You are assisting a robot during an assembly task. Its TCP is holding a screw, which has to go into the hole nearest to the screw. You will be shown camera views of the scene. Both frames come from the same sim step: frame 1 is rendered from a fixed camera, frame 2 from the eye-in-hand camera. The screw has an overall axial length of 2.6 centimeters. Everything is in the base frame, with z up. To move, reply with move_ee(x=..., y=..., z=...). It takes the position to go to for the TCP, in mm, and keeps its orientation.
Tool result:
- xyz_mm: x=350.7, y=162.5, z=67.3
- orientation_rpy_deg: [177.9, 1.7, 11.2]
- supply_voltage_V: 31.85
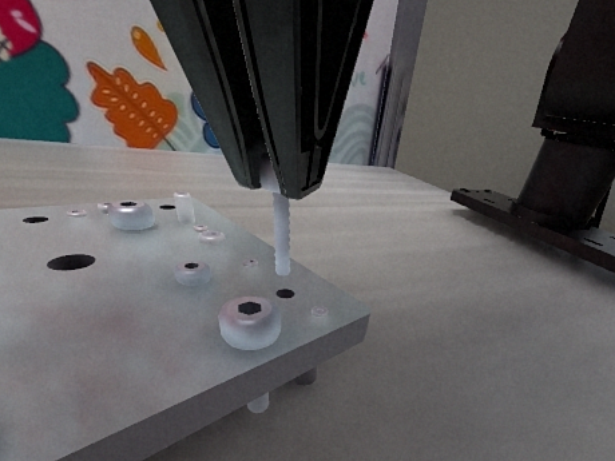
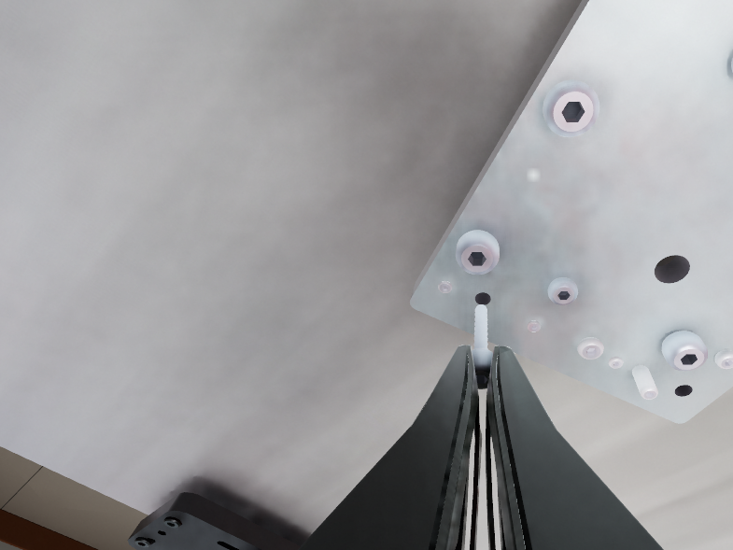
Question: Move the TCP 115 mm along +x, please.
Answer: move_ee(x=465.7, y=162.5, z=67.3)
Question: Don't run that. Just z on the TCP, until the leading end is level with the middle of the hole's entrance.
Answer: move_ee(x=350.7, y=162.5, z=60.2)
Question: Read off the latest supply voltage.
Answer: 31.85 V
